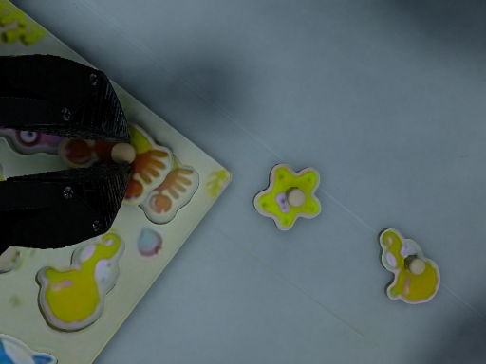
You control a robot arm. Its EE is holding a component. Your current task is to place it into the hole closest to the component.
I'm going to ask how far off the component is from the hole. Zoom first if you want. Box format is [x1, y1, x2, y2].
[0, 0, 260, 260]
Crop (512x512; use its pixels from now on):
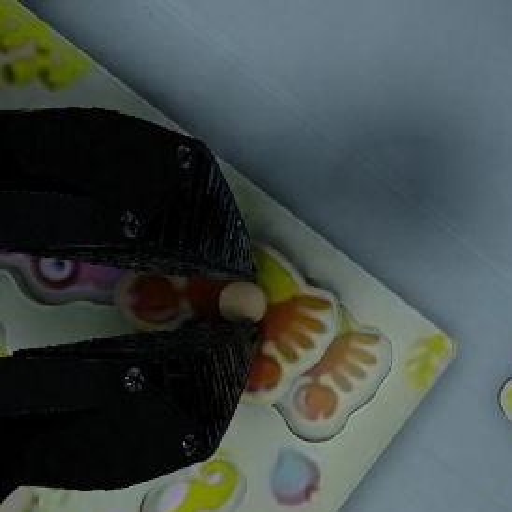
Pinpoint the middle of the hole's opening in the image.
[292, 350]
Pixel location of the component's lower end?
[233, 306]
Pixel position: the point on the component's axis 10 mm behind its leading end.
[234, 307]
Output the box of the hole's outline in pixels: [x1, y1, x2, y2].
[191, 254, 392, 440]
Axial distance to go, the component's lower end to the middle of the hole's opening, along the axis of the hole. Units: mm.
Hard to tell from nearly end-on: about 5 to 29 mm. A side view would help.
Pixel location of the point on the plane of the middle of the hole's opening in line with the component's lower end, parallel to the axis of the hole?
[240, 305]
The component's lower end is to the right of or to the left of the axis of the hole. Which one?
Left
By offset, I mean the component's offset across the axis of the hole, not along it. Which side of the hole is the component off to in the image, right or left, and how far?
Left, 16 mm
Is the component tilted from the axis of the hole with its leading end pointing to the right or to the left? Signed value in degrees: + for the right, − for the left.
-11
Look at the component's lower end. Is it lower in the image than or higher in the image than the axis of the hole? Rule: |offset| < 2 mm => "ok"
Higher
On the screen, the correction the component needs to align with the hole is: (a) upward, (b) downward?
(b) downward
